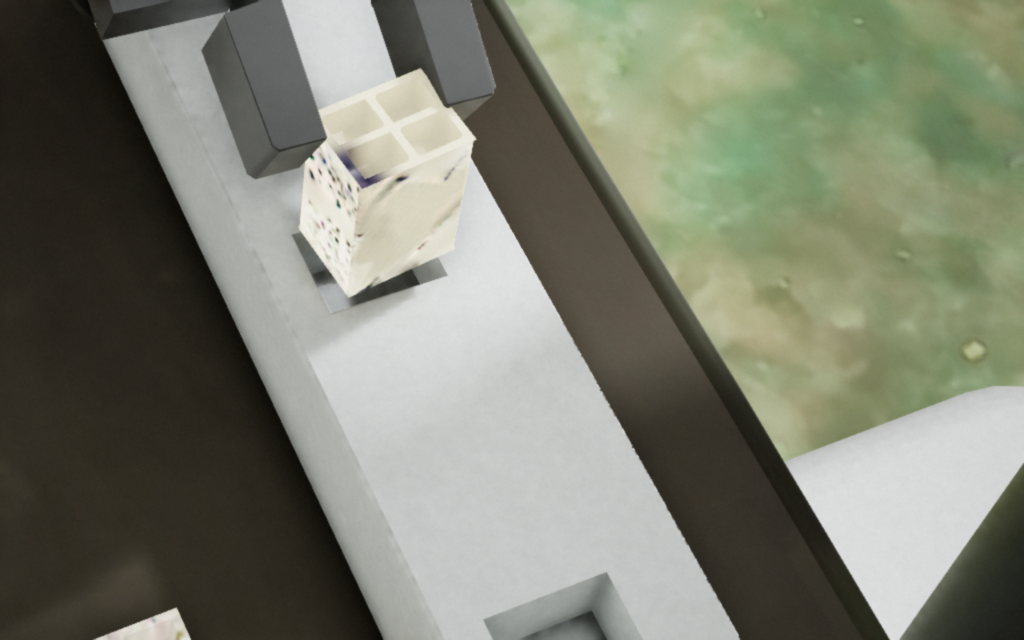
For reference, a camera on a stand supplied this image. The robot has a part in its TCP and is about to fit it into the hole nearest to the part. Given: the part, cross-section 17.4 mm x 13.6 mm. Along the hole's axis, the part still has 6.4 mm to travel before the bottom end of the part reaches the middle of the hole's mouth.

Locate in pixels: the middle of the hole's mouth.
(369, 255)
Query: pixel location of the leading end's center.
(376, 237)
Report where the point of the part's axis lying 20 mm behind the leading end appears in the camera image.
(389, 146)
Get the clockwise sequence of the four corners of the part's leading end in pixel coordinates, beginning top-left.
(297, 226), (403, 180), (455, 248), (348, 297)
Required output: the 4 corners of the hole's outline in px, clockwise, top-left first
(291, 234), (407, 199), (448, 275), (330, 313)
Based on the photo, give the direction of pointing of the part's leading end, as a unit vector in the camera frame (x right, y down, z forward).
[-0.14, 0.56, 0.82]
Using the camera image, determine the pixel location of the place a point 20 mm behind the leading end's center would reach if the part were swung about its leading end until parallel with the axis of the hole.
(388, 149)
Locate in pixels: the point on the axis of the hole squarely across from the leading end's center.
(373, 228)
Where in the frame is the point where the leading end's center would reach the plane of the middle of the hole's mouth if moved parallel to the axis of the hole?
(373, 263)
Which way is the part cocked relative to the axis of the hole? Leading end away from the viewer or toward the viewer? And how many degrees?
Toward, 1.1°
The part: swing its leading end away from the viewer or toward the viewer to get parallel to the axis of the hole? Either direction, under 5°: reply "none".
none
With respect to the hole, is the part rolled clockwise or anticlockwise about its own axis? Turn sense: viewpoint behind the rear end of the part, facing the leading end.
Anticlockwise
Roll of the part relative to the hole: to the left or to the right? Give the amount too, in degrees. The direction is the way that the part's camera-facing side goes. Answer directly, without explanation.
Right, 8.1°
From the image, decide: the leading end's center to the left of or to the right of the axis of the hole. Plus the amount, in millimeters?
Right, 0.7 mm
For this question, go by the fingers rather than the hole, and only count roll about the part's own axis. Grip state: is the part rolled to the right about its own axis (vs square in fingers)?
Yes
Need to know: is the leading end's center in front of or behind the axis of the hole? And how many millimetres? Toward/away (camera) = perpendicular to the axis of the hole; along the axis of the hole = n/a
In front, 1.4 mm
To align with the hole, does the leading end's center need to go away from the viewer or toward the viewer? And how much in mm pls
Away, 1.4 mm
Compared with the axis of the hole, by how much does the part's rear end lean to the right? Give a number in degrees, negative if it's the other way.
+0.2
